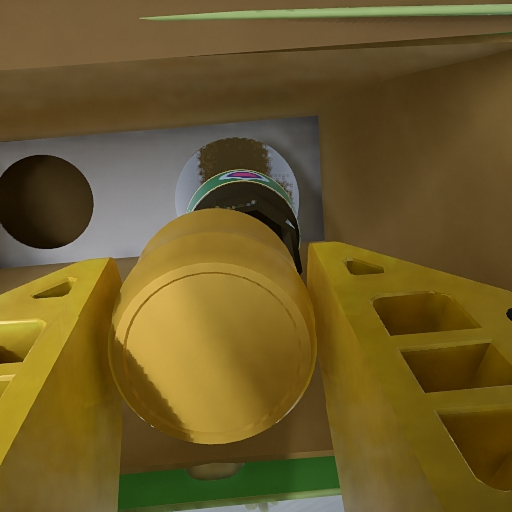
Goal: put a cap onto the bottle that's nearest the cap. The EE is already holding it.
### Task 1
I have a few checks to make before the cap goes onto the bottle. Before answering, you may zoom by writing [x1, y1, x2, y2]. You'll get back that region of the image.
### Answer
[30, 120, 310, 400]
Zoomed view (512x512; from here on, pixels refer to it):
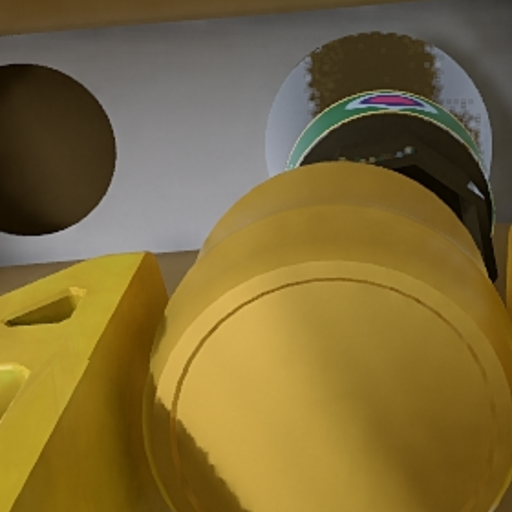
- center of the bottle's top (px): (395, 256)
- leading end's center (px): (341, 306)
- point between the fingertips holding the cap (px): (331, 275)
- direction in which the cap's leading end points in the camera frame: [-0.05, -0.25, 0.97]
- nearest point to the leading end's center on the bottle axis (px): (400, 293)
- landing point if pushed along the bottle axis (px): (344, 267)

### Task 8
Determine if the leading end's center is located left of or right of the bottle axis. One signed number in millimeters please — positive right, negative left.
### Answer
-6.8

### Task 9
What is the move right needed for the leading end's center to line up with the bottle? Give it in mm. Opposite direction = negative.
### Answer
6.8

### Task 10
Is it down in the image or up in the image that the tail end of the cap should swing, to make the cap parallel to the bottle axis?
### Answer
up

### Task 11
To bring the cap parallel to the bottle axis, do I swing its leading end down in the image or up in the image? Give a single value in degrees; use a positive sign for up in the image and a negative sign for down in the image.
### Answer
-3

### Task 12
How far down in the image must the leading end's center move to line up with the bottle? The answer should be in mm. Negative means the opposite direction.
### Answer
-1.4

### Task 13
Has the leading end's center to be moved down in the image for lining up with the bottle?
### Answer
no
